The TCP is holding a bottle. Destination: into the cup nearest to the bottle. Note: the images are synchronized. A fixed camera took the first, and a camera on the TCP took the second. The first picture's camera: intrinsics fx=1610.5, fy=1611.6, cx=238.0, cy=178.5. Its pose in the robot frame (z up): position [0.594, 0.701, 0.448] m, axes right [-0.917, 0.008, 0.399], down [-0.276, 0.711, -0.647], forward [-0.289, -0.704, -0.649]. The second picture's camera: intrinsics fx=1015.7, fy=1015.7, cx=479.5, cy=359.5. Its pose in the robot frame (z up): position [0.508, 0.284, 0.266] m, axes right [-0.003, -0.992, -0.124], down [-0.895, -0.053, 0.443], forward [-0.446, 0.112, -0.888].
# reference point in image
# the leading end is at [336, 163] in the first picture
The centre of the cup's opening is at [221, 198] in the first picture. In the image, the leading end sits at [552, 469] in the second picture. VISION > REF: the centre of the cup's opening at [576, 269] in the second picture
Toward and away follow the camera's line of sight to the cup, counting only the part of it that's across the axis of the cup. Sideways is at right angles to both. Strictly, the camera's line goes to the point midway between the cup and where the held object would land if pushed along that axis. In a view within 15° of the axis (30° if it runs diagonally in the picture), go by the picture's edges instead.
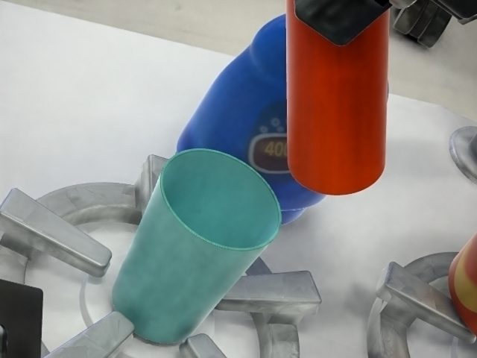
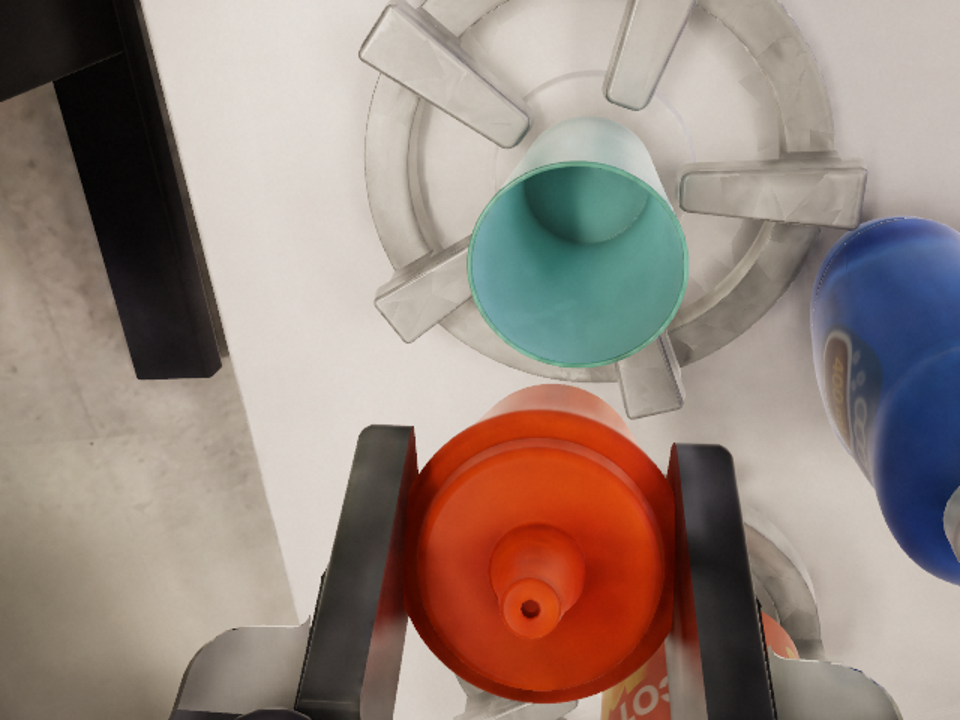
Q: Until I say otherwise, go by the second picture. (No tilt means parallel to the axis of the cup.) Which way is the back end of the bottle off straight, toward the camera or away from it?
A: Toward the camera, by 25.7°.
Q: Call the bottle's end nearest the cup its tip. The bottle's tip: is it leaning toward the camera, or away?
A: away
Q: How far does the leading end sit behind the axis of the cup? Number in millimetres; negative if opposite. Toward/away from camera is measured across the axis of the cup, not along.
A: +30
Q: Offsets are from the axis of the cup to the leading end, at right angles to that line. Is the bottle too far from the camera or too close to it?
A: Too far from the camera, by 30 mm.
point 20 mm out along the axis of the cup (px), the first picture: [243, 162]
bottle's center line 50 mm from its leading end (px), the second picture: [546, 508]
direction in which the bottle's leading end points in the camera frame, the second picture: [0.09, -0.01, 1.00]
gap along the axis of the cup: 35 mm
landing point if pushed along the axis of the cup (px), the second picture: [561, 388]
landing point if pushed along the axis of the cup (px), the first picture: [295, 224]
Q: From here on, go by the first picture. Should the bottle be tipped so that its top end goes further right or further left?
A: right
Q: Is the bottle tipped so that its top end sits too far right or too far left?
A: left
